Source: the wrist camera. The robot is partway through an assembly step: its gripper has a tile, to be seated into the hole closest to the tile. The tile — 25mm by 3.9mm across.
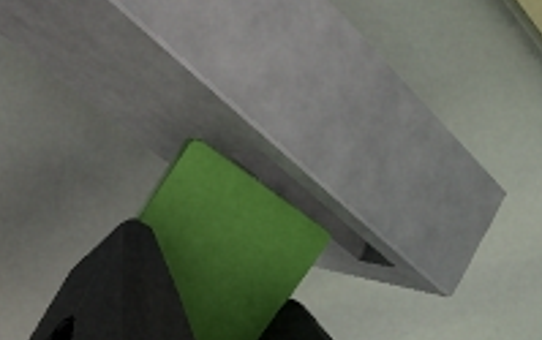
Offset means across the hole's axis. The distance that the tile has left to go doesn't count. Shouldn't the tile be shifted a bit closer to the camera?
No
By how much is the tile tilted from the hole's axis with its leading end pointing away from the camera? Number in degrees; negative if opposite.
-13
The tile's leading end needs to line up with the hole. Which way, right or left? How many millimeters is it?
8.3 mm right
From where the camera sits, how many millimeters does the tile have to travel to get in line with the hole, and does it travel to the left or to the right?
8.3 mm, to the right
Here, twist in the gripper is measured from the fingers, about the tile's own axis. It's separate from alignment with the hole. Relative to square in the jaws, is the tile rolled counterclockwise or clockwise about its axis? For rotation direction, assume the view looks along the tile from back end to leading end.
Counterclockwise
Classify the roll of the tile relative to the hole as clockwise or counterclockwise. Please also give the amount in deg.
7 degrees counterclockwise
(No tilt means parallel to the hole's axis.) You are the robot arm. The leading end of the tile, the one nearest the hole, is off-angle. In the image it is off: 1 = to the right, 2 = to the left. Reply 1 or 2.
1
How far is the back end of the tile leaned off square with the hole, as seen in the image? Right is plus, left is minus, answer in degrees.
-4°
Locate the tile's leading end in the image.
(263, 185)
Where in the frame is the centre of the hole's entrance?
(315, 212)
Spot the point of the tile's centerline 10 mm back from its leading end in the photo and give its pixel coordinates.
(222, 244)
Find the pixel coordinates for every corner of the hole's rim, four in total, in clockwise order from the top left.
(228, 153), (261, 150), (398, 268), (358, 261)
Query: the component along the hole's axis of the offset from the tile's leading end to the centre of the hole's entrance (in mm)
1.9
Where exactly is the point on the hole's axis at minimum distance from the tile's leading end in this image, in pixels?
(309, 223)
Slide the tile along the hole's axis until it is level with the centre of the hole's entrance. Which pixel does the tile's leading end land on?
(270, 174)
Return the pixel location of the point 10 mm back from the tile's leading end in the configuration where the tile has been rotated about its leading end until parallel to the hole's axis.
(226, 246)
